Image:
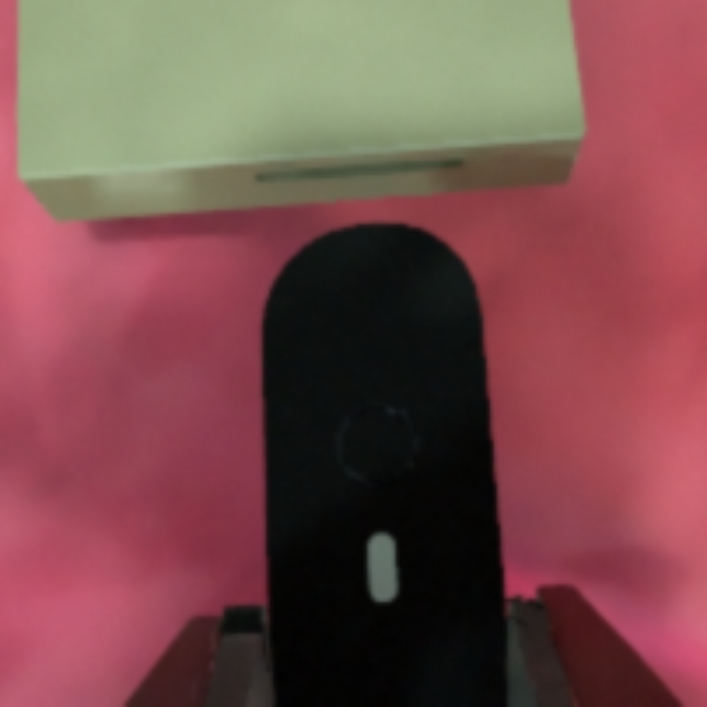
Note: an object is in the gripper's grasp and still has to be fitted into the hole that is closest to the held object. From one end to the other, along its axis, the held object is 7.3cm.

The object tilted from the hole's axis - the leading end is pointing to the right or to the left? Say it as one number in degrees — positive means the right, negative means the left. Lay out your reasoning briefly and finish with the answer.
Leading end at [365, 225]
30 mm back along its center line: [386, 615]
If it were straight, that would be at [394, 615]
The difference has a component of 7.9 px to the left
At about 13.76 px/mm, that's 7.9 / 13.76 = 0.6 mm
Its tail end leans asin(0.6 / 30) = 1° that way, so its leading end points to the right
So: 1
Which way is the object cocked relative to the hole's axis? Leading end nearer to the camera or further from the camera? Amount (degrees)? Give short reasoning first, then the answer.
If it were straight, the object would be seen about 72° from end-on
It's seen about 70° from end-on
Its tail end leans 72 - 70 = 2° nearer to the camera, so its leading end points further from the camera
So: 2° further
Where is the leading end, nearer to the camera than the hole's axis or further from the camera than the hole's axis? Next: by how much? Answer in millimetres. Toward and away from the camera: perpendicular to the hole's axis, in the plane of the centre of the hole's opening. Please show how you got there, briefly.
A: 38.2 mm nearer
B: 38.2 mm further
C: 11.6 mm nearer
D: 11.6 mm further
Leading end at [365, 225], hole at [359, 170]
Gap along the axis ≈ 9.1 mm
Pushed straight in, it lands at [358, 121]
Its miss has a component of 48.6 px nearer to the camera
Scale that way ≈ 4.2 px/mm
Offset = 48.6 / 4.2 = 11.6 mm
So: C
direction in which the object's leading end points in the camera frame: [-0.06, -0.93, 0.35]
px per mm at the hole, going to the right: 11.0
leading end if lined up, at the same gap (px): [366, 265]
